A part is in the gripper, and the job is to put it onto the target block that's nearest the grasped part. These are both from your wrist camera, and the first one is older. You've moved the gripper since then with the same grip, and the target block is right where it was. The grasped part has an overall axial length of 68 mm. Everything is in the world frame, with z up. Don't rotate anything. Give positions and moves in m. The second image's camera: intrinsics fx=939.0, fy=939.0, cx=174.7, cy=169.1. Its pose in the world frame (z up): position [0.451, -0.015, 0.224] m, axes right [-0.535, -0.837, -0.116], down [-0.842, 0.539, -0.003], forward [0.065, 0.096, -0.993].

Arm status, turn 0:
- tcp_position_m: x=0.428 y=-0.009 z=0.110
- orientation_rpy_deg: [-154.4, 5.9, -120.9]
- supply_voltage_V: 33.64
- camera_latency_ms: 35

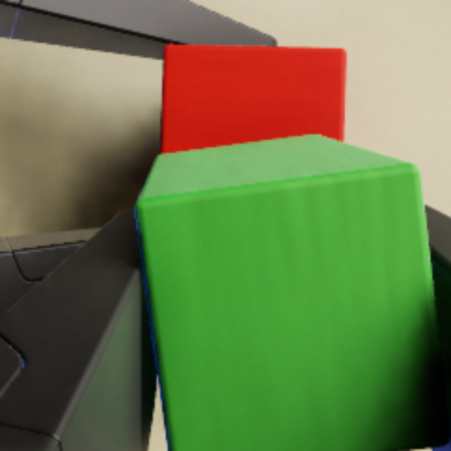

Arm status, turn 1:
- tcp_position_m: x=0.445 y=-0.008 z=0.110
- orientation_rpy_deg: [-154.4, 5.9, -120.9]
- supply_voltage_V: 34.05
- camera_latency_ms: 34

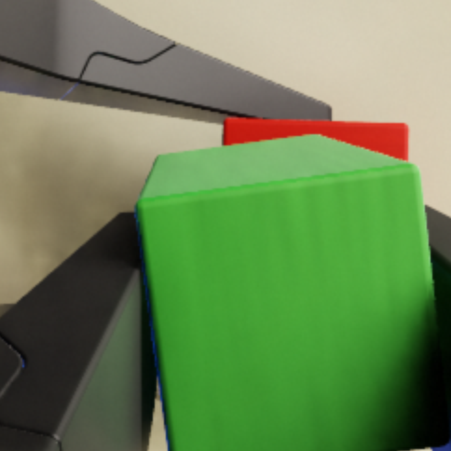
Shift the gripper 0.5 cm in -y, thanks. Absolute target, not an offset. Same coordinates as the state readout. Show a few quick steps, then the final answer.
Now at x=0.445 y=-0.008 z=0.110
Move by x=0.000 y=-0.005 z=0.000
x: 0.445 + 0.000 = 0.445
y: -0.008 - 0.005 = -0.013
z: 0.110 + 0.000 = 0.110
=> x=0.445 y=-0.013 z=0.110
